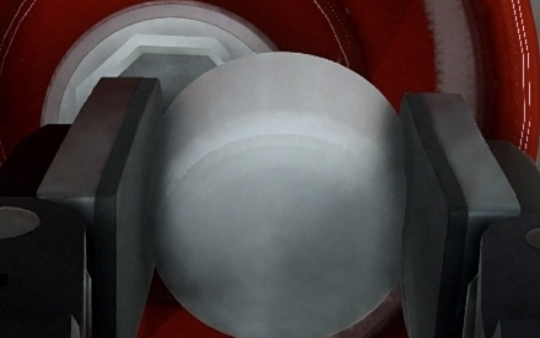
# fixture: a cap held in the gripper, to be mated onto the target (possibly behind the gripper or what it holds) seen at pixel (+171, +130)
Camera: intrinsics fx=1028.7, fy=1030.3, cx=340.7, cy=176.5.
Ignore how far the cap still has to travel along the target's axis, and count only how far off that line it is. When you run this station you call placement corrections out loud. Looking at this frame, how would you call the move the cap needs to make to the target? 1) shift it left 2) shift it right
1
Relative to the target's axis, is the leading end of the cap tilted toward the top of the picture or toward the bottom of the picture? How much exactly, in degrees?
up, 25.7°
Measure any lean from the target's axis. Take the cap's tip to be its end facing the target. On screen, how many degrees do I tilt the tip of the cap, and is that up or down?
25.7°, down
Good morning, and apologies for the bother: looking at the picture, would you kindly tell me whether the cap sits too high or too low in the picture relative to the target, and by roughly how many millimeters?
Too low, by 5.6 mm
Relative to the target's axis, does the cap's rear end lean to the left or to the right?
left
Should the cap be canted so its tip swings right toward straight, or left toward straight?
Left
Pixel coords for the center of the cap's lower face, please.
(281,175)
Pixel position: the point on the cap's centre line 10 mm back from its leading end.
(281,216)
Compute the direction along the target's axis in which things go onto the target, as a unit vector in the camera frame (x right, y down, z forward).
[-0.15, -0.04, 0.99]
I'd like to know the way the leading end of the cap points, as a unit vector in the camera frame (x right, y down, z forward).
[-0.05, -0.47, 0.88]
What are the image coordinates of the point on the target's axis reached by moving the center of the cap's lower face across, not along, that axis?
(169,129)
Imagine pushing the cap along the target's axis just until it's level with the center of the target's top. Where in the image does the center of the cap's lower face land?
(274,172)
